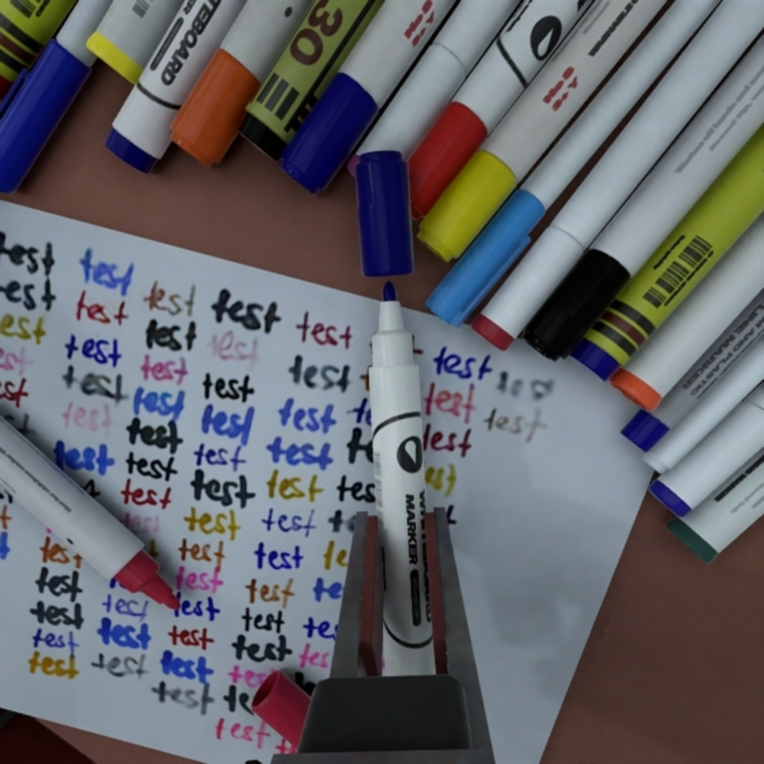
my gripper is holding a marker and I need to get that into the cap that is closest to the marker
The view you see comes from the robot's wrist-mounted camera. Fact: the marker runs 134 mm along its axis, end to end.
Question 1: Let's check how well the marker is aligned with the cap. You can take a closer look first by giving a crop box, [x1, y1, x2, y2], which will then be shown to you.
[340, 250, 480, 390]
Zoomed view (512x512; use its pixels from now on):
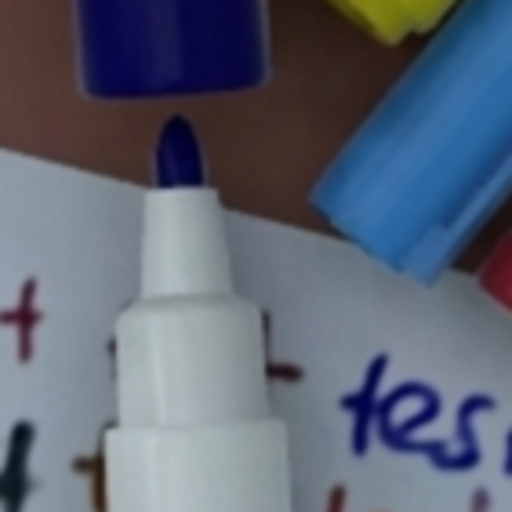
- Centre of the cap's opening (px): (174, 89)
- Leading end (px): (176, 113)
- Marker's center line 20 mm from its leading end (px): (189, 345)
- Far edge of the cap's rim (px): (174, 85)
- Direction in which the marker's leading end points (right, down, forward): [-0.06, -1.00, -0.03]
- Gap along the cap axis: 2.0 mm
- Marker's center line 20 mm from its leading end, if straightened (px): (190, 340)
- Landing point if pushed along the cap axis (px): (175, 89)
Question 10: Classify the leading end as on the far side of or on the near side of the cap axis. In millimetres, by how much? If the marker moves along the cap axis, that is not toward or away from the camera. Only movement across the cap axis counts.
Can't tell exactly from this view: probably between 8.0 mm to the near side and 14.0 mm to the far side. A closer look or another angle would help.
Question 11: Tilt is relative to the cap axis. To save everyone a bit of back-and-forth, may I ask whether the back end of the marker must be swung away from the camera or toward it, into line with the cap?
Away
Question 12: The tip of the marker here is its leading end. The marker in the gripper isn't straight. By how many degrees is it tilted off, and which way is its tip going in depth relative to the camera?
13.7°, tip away from the camera
